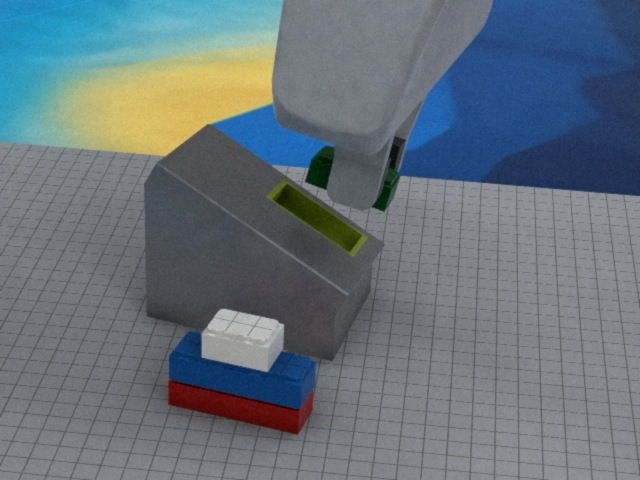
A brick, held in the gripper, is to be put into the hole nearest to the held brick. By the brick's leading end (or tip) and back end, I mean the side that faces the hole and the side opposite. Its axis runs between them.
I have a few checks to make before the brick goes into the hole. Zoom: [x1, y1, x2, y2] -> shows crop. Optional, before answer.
[230, 120, 430, 320]
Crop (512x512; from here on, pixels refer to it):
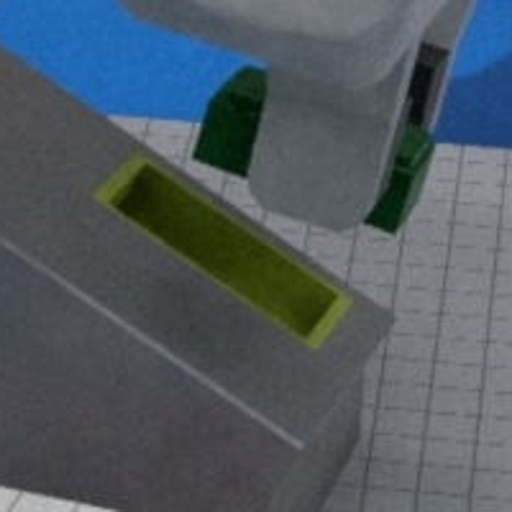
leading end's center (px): [305, 180]
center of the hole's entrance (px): [224, 249]
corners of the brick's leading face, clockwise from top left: [218, 127], [418, 201], [395, 235], [190, 159]
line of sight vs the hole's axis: 64.8 degrees
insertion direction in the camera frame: [-0.49, 0.75, 0.44]
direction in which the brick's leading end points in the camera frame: [-0.27, 0.87, 0.40]
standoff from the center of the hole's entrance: 17.5 mm
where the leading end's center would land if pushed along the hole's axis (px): [246, 271]
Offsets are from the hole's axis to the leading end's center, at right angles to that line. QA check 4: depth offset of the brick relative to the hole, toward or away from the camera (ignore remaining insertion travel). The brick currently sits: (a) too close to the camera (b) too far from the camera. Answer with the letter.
a
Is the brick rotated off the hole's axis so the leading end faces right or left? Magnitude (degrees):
right, 14.6 degrees
